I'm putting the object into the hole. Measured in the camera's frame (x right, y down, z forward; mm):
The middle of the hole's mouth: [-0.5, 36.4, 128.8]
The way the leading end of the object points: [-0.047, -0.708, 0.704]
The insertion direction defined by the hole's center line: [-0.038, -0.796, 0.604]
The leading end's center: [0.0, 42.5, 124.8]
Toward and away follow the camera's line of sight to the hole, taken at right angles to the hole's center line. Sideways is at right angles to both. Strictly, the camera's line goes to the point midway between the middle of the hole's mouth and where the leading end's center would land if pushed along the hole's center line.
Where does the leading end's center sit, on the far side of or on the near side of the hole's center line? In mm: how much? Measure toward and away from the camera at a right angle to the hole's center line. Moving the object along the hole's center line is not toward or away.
0.5 mm to the far side

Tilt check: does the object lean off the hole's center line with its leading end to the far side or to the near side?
Far side

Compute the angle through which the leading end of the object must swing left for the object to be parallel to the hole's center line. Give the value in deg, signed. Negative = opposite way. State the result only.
-0.7
